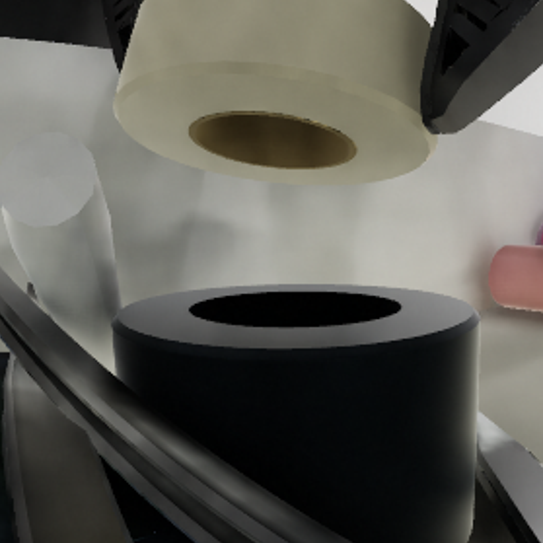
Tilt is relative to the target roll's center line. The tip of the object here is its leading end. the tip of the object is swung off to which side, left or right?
left
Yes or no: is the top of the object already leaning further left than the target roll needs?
no
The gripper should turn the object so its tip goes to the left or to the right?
So the tip goes to the right.
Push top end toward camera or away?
toward
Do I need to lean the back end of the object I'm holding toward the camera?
Yes.
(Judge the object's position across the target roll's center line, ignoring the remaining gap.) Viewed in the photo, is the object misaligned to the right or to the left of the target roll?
Left
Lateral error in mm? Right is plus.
-3.3 mm
